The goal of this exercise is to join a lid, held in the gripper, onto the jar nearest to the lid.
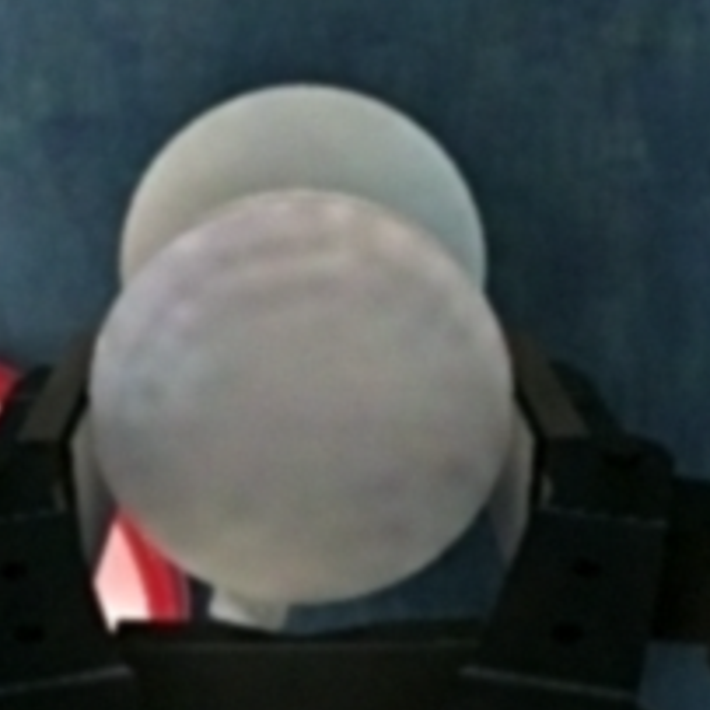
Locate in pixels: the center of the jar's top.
(302, 270)
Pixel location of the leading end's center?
(301, 390)
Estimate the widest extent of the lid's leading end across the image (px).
398 px
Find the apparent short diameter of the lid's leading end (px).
381 px
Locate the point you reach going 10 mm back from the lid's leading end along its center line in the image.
(300, 412)
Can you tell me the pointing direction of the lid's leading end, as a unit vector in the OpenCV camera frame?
[0.05, -0.12, 0.99]
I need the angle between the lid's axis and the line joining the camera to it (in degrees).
16°
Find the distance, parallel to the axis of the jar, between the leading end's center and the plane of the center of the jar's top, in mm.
Can't tell exactly from nearly end-on: probably 0 to 16 mm. A side view would settle it.
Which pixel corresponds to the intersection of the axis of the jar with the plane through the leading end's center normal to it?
(302, 277)
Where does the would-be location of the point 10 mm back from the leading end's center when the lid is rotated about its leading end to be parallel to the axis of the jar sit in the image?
(300, 413)
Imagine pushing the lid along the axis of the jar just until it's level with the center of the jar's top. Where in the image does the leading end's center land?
(301, 380)
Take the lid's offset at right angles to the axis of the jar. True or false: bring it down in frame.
False
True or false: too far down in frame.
True
